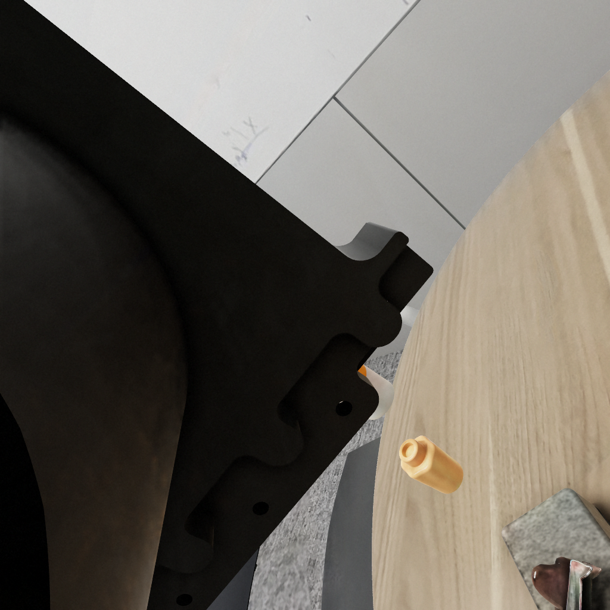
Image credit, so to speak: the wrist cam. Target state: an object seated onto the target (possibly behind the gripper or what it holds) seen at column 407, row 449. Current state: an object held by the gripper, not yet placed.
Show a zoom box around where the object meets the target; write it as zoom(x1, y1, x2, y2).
zoom(340, 310, 510, 480)
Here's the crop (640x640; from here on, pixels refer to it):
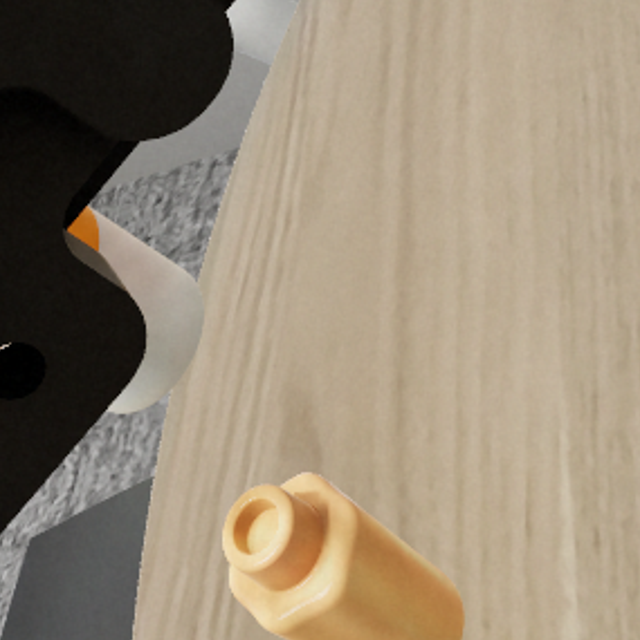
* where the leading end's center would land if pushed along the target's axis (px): x=322, y=462
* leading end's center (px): x=144, y=339
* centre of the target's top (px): x=254, y=525
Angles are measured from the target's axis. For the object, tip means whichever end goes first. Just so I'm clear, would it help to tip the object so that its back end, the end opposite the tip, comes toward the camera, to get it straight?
No
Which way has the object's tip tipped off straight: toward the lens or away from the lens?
Away from the lens, by 3°.
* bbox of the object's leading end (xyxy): [86, 266, 206, 414]
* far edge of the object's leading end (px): x=102, y=313
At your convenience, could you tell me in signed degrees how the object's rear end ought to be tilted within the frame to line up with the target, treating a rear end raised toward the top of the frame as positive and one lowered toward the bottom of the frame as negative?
+2°
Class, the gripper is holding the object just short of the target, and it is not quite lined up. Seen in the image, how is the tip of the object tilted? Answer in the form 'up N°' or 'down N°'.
up 2°
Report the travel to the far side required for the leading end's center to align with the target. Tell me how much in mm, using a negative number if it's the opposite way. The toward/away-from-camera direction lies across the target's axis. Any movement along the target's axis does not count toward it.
4.1
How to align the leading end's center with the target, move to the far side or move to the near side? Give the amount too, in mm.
far side, 4.1 mm
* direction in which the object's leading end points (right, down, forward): [0.75, 0.52, 0.40]
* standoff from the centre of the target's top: 29.9 mm
